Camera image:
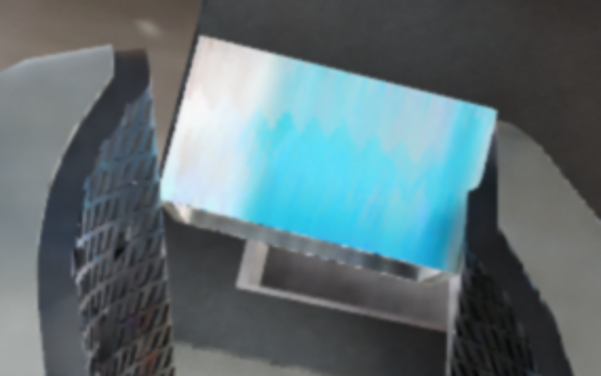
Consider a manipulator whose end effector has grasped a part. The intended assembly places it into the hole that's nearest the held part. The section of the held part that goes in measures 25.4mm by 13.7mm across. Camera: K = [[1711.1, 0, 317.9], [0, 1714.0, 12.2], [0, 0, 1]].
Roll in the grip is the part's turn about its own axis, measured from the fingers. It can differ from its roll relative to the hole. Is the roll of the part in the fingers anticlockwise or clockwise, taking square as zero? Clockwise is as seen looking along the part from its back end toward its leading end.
Clockwise

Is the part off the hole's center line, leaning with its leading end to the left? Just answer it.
Yes

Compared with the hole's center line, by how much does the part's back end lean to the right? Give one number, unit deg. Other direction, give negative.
2

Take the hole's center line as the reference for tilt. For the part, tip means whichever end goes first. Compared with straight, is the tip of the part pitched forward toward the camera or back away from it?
The tip is pitched back away from the camera.

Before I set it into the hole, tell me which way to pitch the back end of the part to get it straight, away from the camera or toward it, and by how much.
Away from the camera by 12°

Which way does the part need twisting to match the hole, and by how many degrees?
Counterclockwise, 2°

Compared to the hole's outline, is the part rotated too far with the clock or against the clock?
with
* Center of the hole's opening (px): (386, 241)
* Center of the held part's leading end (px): (319, 183)
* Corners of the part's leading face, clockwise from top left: (210, 83), (463, 147), (430, 286), (174, 220)
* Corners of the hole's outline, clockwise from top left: (278, 150), (523, 200), (499, 337), (247, 283)
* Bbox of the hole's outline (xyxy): [247, 150, 523, 337]
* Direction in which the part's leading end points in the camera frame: [-0.01, 0.19, 0.98]
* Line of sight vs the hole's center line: 16°
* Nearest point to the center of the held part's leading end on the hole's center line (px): (394, 192)
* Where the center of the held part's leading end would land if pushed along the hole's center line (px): (318, 233)
